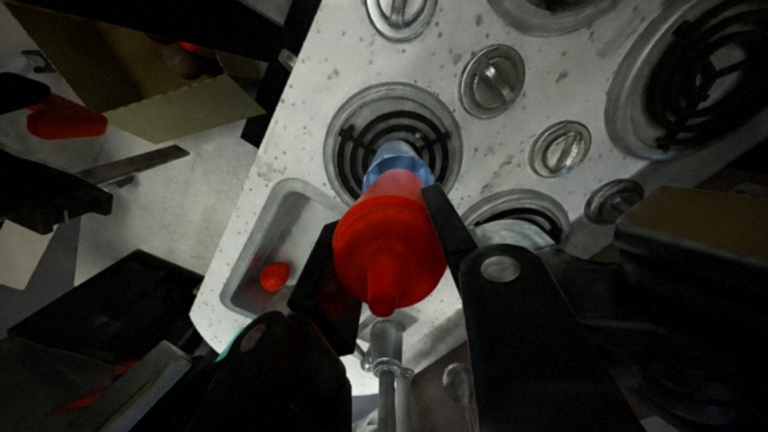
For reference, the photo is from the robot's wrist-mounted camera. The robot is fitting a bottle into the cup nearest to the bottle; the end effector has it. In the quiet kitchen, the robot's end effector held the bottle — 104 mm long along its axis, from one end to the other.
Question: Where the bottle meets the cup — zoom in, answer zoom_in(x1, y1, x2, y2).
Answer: zoom_in(310, 110, 630, 430)
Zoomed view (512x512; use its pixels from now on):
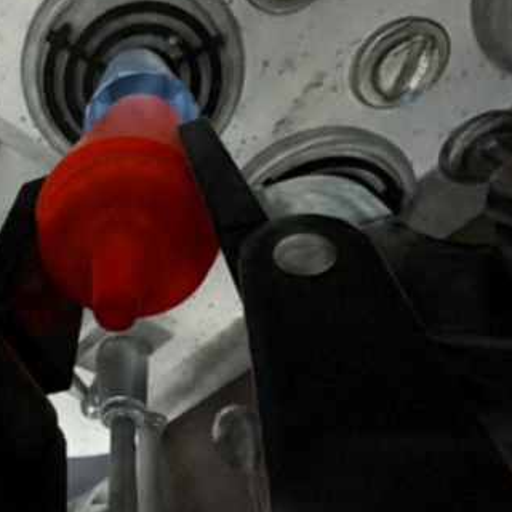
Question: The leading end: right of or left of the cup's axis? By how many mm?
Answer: 1 mm left
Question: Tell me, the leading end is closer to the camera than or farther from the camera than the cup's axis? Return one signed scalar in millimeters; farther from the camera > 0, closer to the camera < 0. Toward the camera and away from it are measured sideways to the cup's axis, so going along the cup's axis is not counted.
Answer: 0
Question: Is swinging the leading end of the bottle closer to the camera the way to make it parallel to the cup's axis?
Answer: Yes
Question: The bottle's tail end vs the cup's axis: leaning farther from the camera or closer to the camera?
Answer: Closer
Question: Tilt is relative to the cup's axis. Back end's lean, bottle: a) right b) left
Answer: b
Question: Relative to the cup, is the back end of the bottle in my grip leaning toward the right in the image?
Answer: No
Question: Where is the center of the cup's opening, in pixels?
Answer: (141, 128)
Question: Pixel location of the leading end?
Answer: (140, 135)
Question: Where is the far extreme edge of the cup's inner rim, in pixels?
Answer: (147, 176)
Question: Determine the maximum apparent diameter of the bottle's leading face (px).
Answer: 84
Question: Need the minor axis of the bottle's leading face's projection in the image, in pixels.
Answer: 82
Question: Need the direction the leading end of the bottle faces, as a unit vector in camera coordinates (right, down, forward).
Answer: [0.09, -0.30, 0.95]
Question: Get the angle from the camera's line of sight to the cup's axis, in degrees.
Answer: 23
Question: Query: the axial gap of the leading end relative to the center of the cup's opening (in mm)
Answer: 7
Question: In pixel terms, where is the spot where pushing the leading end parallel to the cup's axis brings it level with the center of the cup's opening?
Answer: (139, 128)
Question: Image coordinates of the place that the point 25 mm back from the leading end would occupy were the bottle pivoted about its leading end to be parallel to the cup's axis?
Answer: (143, 165)
